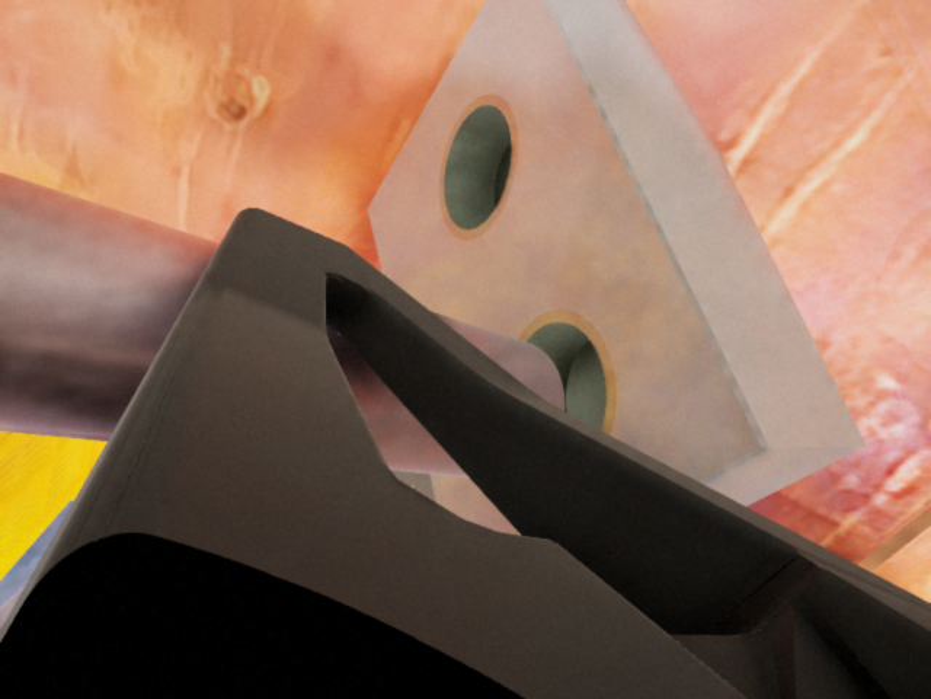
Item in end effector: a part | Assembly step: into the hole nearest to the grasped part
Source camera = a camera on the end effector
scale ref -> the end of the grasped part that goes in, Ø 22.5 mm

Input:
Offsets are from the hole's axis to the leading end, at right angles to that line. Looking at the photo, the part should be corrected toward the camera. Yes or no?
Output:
No
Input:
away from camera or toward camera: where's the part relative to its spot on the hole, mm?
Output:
toward camera, 2.4 mm
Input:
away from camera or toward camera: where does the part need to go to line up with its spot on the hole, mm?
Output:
away from camera, 2.4 mm
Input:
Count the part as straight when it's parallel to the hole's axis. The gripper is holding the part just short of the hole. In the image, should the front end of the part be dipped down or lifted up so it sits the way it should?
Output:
up
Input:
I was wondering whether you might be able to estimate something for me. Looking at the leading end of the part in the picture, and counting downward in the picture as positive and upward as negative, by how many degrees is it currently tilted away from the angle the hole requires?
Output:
+7°
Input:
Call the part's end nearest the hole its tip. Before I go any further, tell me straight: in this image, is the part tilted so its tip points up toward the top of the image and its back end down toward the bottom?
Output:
No
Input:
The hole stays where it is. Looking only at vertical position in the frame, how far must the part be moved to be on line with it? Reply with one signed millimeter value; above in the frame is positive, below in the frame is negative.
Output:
+2.4 mm
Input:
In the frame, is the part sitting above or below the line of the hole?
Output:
Below
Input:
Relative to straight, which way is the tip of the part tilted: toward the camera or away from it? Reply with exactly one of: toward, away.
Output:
away
